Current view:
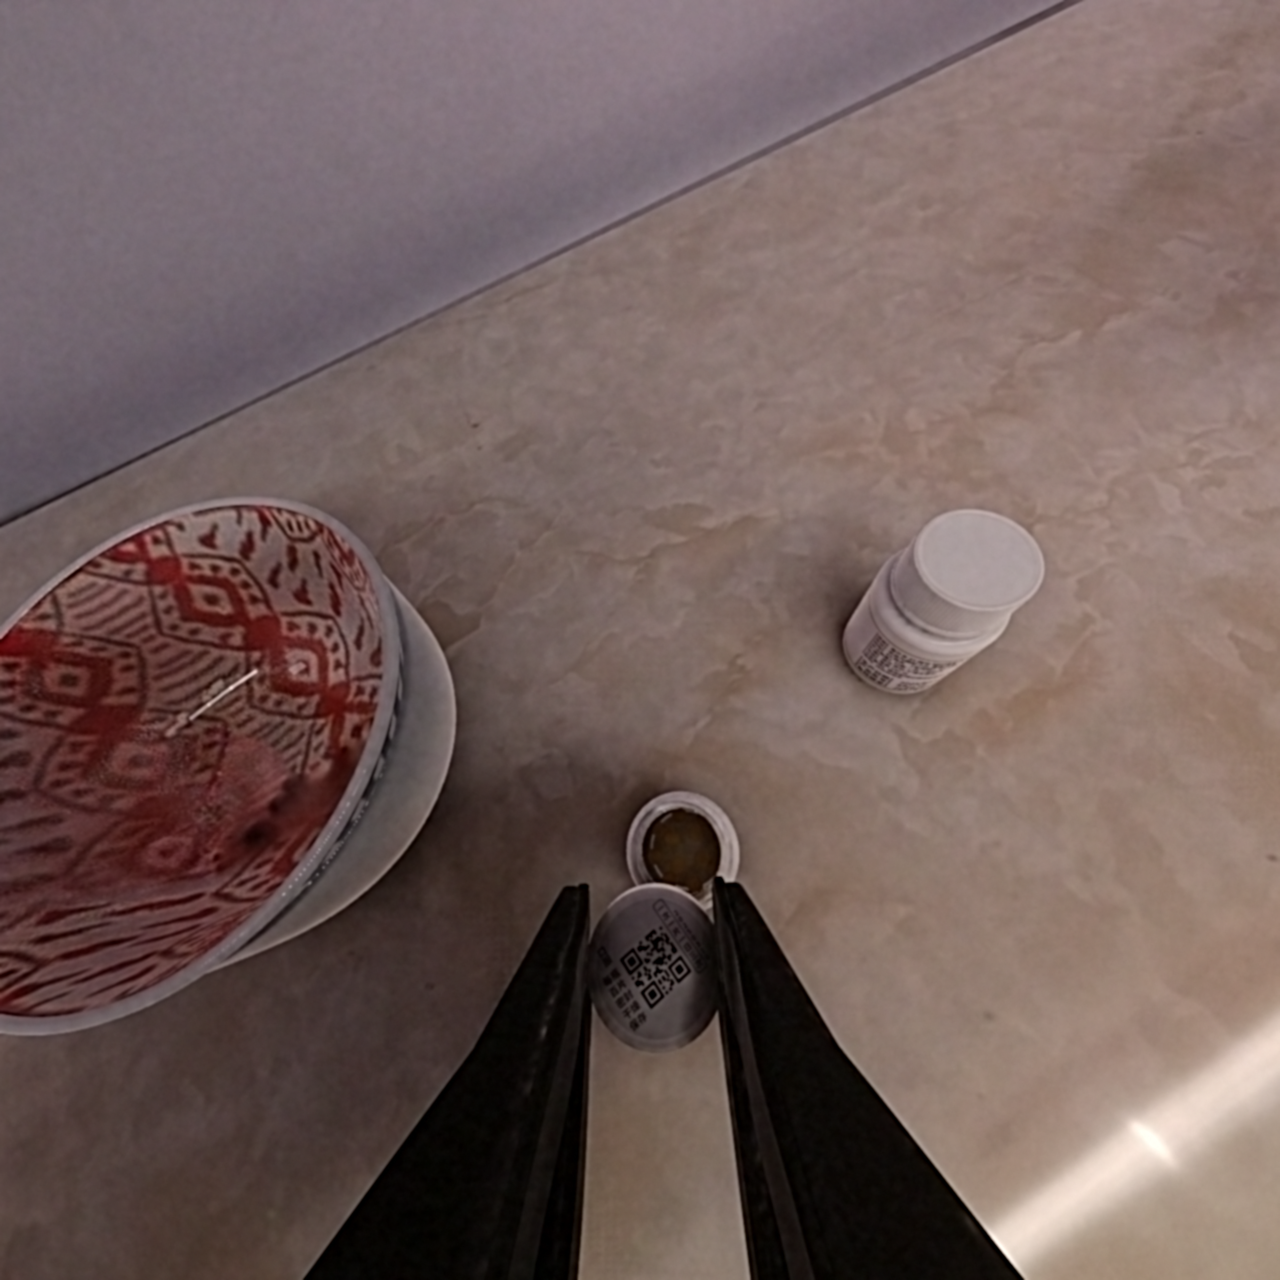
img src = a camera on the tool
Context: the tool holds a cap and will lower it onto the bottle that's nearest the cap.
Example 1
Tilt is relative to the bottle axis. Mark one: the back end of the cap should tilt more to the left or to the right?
left
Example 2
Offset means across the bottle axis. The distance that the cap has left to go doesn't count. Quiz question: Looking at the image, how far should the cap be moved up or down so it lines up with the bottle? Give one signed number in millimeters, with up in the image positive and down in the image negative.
+19 mm
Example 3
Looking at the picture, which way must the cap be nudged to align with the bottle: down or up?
Up
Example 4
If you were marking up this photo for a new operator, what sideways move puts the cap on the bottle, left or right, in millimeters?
Right, 4 mm
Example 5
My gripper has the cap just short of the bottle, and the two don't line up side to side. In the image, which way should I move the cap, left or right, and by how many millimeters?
Right, 4 mm
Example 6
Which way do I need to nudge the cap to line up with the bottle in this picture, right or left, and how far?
Right, 4 mm
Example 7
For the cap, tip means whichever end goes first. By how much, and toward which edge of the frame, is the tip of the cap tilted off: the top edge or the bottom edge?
4° toward the bottom edge
